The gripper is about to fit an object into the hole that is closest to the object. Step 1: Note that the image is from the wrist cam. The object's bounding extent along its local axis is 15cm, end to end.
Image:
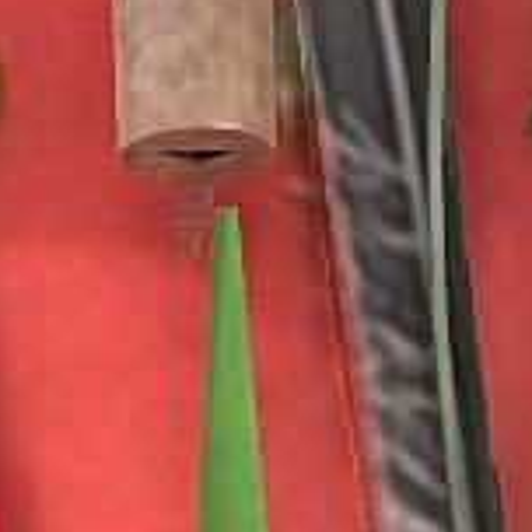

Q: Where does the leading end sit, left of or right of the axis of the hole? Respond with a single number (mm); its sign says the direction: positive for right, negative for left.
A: 2

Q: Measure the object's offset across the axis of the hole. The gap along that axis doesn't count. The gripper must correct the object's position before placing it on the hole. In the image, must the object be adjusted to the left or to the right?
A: To the left

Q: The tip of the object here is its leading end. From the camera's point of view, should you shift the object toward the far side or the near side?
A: The far side

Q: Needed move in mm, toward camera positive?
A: -4 mm

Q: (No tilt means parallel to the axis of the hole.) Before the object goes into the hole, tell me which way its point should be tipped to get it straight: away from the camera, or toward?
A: Toward

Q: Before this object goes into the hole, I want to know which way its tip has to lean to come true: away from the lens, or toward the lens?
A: Toward the lens

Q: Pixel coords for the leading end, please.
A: (224, 208)

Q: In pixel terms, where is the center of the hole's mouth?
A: (197, 157)

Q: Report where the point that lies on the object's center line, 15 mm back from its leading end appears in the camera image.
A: (229, 370)

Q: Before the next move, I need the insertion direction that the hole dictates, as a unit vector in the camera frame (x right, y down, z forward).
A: [-0.03, -1.00, -0.03]

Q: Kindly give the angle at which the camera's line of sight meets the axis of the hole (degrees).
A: 71

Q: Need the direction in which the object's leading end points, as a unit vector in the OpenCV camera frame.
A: [-0.03, -1.00, 0.04]

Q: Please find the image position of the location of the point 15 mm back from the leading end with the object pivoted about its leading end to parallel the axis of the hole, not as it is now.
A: (230, 371)

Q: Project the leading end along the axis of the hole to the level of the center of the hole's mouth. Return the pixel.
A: (222, 141)

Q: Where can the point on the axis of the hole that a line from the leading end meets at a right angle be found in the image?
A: (199, 221)
